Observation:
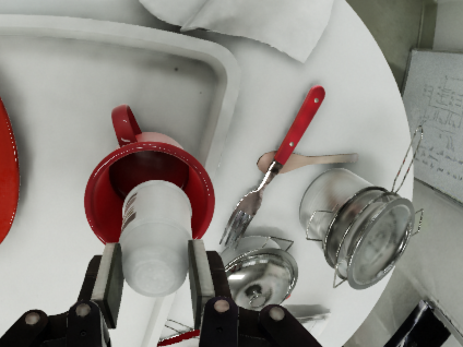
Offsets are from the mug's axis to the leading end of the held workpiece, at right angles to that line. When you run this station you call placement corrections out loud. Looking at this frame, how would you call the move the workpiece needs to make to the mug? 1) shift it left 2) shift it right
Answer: 1

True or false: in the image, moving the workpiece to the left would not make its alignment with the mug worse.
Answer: True

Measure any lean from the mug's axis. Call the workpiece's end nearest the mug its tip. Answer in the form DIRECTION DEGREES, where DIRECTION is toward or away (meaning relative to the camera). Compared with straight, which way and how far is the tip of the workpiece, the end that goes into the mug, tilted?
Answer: away 2
